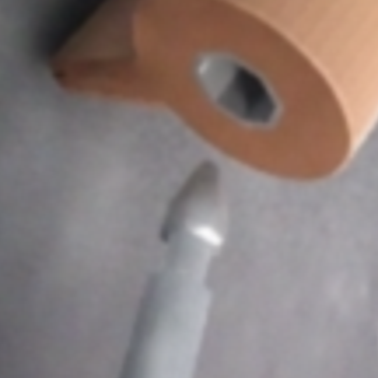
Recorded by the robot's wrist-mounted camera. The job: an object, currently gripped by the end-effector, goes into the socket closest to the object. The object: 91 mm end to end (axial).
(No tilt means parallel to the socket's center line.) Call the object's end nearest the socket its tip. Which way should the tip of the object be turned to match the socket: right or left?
Right
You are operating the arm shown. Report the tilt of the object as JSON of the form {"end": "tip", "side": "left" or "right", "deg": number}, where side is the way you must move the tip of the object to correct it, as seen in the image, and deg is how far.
{"end": "tip", "side": "right", "deg": 18}
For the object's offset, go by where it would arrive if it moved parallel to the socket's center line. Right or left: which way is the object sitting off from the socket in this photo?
right
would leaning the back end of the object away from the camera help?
yes
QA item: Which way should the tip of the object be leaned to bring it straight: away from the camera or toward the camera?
The tip should be leaned 15° toward the camera.
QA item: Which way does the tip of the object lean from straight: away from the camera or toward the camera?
The tip leans 15° away from the camera.
